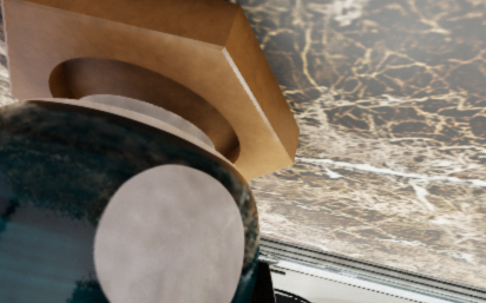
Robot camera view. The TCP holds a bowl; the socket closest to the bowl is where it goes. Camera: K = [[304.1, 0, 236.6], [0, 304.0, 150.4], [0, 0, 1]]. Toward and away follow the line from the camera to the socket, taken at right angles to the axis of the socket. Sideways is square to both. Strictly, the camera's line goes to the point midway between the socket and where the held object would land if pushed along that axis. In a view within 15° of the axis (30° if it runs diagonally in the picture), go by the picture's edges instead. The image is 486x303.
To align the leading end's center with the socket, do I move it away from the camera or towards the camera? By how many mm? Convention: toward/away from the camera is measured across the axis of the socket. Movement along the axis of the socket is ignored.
4.9 mm away
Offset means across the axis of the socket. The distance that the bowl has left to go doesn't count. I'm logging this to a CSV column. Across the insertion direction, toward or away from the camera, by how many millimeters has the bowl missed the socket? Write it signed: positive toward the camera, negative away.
4.9
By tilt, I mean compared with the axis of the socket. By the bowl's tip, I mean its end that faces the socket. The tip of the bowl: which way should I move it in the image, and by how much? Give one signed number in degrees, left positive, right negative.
-3°
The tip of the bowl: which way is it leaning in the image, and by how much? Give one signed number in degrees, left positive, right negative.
3°
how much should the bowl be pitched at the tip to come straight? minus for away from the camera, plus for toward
-5°
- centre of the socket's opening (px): (148, 129)
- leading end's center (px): (148, 133)
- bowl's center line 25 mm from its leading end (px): (128, 188)
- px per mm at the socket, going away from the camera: 1.0
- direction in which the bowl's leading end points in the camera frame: [0.22, -0.90, 0.37]
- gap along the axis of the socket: 3.9 mm
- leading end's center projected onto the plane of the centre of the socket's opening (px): (152, 126)
